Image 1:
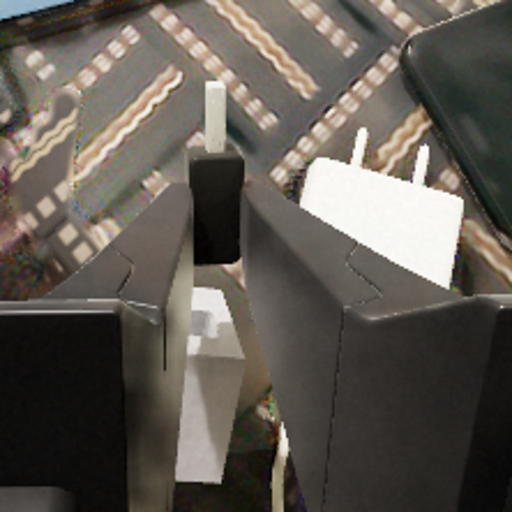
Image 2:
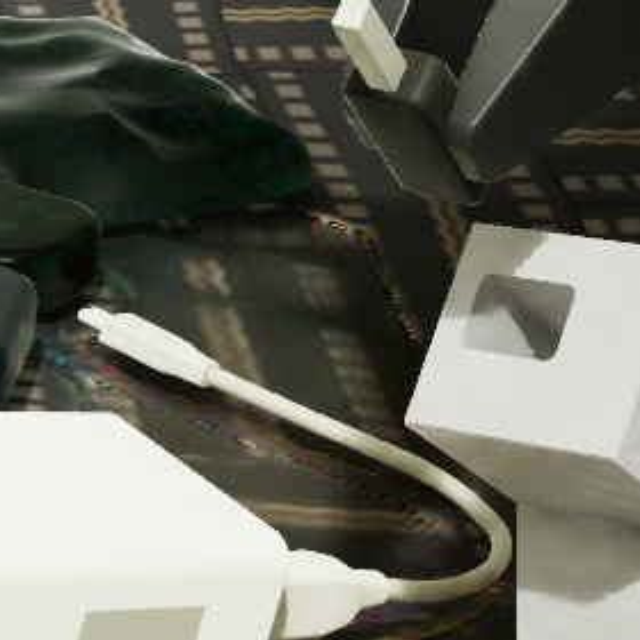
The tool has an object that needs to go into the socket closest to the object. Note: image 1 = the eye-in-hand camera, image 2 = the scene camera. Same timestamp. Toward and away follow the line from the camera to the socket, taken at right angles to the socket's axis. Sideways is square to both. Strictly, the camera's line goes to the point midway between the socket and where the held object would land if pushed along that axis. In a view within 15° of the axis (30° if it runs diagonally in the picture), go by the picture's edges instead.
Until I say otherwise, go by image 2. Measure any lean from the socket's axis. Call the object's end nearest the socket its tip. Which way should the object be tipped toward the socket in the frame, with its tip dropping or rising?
rising

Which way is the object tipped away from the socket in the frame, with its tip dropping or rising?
dropping

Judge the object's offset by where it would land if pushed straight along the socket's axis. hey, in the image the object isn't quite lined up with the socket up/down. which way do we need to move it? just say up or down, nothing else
down

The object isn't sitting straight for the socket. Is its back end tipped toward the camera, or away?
Toward

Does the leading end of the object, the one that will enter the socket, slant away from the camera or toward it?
away

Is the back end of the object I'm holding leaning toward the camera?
Yes.

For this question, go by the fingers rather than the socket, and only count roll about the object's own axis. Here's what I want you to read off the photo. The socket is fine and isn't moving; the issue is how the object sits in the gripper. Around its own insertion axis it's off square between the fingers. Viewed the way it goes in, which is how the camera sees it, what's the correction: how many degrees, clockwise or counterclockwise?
4 degrees clockwise

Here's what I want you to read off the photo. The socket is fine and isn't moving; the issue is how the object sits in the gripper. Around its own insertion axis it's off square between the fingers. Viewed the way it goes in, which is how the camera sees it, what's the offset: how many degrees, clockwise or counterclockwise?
4 degrees counterclockwise
